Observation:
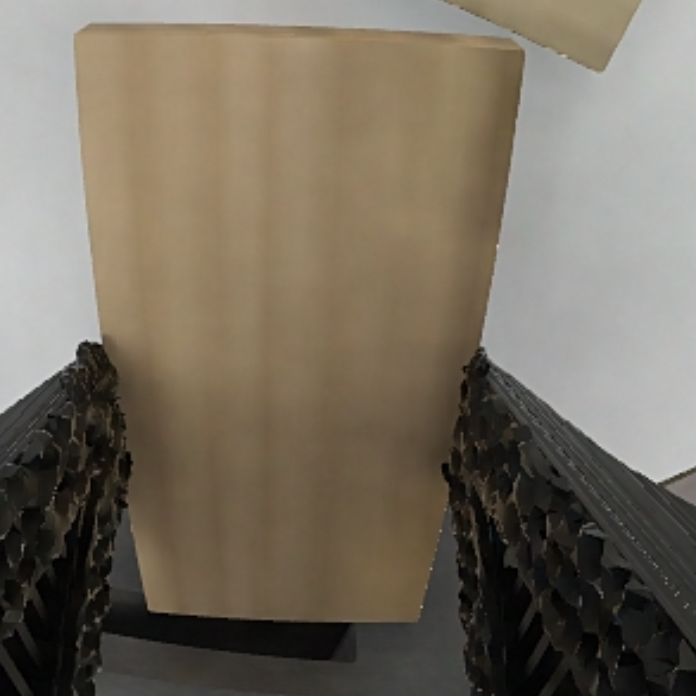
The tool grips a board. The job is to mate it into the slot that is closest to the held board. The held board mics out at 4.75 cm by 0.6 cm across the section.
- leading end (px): (283, 608)
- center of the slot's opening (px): (219, 627)
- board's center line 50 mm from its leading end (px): (288, 400)
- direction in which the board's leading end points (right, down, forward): [-0.04, 0.91, 0.40]
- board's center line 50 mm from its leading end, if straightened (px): (360, 424)
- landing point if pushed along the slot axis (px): (273, 631)
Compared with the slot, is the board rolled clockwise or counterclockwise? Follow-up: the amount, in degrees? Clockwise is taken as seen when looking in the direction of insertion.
clockwise, 2°
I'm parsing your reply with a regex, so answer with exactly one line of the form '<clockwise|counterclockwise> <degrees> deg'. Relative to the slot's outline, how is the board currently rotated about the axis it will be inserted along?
clockwise 2 deg
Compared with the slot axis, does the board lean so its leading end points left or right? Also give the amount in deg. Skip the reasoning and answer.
right, 12°
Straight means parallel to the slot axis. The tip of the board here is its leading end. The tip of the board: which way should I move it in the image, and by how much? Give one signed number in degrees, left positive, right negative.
12°
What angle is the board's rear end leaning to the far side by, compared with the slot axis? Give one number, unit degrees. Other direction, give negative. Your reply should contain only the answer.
1
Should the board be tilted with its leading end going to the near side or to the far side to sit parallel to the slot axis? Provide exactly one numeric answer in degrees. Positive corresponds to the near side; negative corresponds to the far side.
-1
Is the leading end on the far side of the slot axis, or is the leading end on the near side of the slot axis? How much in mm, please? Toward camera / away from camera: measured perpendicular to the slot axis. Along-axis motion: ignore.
far side, 3.0 mm
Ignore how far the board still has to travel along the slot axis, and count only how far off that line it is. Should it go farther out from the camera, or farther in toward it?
Farther in toward the camera, 3.0 mm.
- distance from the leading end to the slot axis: 9.9 mm
